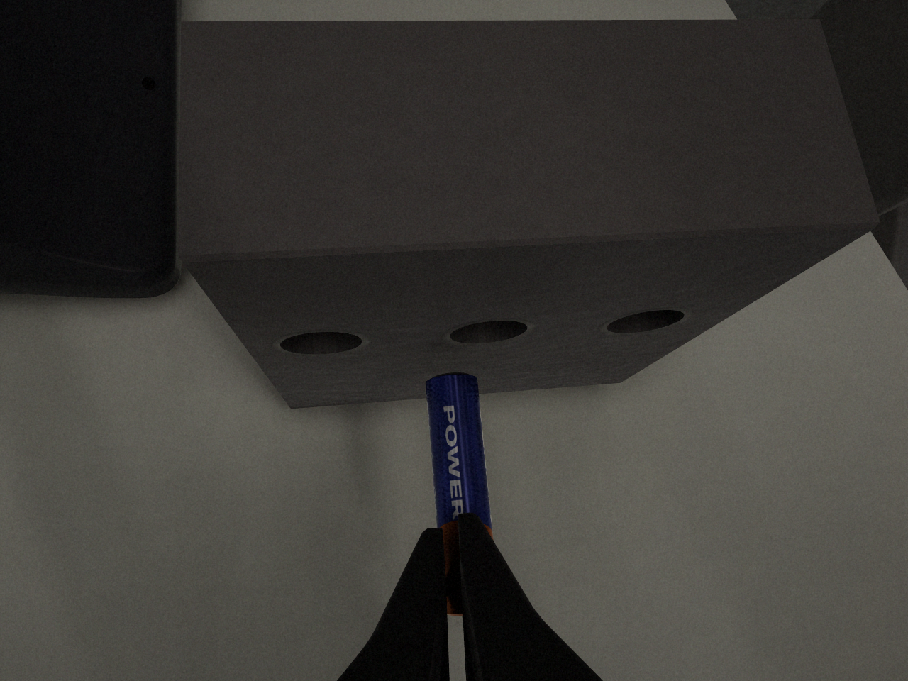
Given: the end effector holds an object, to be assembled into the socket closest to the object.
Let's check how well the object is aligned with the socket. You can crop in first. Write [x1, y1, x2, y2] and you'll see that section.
[290, 280, 580, 570]
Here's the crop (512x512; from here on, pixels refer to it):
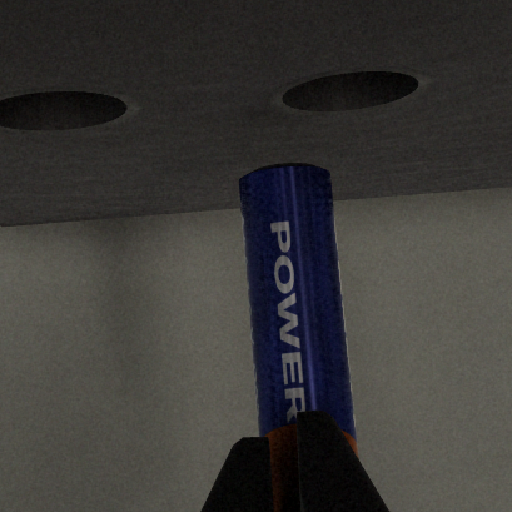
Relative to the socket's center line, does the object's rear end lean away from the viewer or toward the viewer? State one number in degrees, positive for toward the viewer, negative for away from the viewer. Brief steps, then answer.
Leading end at (283, 170)
20 mm back along its center line: (300, 351)
If it were straight, that would be at (302, 351)
The difference has a component of 0.1 px toward the viewer
At about 0.64 px/mm, that's 0.1 / 0.64 = 0.2 mm
Its rear end leans asin(0.2 / 20) = 1° that way, so its leading end points away from the viewer
So: +1
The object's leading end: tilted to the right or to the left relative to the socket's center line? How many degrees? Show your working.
Leading end at (283, 170)
20 mm back along its center line: (300, 351)
If it were straight, that would be at (302, 351)
The difference has a component of 2.1 px to the left
At about 9.3 px/mm, that's 2.1 / 9.3 = 0.2 mm
Its rear end leans asin(0.2 / 20) = 1° that way, so its leading end points to the right
So: right, 1°
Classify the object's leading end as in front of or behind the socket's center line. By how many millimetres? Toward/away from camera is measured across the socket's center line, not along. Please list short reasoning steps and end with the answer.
Leading end at (283, 170), socket at (350, 92)
Gap along the axis ≈ 6.3 mm
Pushed straight in, it lands at (278, 116)
Its miss has a component of 16.3 px away from the viewer
Scale that way ≈ 2.38 px/mm
Offset = 16.3 / 2.38 = 6.8 mm
So: behind, 6.8 mm
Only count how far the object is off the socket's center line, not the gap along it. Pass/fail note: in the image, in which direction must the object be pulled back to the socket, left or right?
Right
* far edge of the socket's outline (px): (350, 110)
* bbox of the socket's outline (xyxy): [282, 71, 418, 111]
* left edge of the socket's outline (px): (281, 100)
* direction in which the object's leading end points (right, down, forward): [-0.09, -0.96, 0.27]
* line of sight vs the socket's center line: 74°
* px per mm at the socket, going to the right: 9.3
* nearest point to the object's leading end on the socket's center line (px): (356, 148)
